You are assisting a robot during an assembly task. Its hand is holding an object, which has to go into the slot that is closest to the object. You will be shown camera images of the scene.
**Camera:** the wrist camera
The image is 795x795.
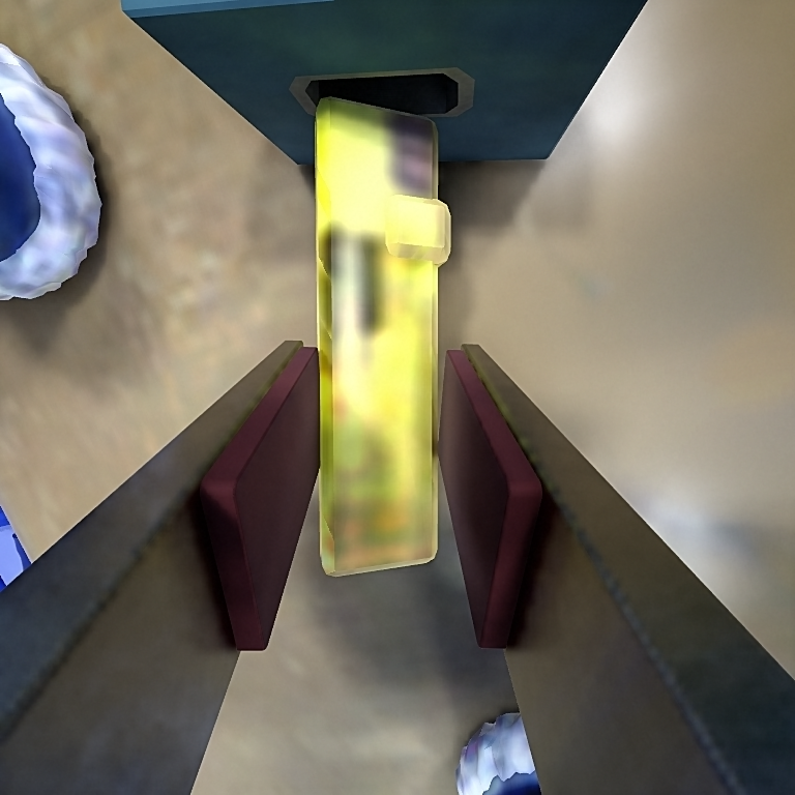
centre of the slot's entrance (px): (383, 98)
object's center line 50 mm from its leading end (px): (378, 364)
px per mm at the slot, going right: 5.2
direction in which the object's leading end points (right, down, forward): [0.00, -1.00, -0.04]
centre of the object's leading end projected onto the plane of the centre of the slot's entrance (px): (377, 104)
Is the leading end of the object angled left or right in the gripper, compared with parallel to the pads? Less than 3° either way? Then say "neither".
neither
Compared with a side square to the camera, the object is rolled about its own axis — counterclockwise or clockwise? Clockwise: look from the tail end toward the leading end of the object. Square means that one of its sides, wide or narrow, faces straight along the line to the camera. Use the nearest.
clockwise
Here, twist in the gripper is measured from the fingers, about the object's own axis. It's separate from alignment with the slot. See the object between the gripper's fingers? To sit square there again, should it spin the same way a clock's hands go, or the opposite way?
It should spin the opposite way to a clock's hands, by 15°.
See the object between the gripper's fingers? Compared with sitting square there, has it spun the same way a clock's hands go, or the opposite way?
It has spun the same way as a clock's hands, by 15°.
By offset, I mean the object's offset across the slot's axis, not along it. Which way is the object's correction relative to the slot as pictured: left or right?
Right
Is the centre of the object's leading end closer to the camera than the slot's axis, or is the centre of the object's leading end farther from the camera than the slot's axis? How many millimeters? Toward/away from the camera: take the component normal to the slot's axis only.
farther, 2.4 mm
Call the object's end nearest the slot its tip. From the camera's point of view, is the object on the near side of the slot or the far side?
The far side.
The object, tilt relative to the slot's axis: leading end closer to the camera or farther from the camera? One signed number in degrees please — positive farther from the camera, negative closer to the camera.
12
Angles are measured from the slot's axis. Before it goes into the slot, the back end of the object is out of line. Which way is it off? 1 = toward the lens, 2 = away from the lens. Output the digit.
1
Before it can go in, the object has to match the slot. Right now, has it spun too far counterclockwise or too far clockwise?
clockwise
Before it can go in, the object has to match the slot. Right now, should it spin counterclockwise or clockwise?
counterclockwise
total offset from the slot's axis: 2.7 mm
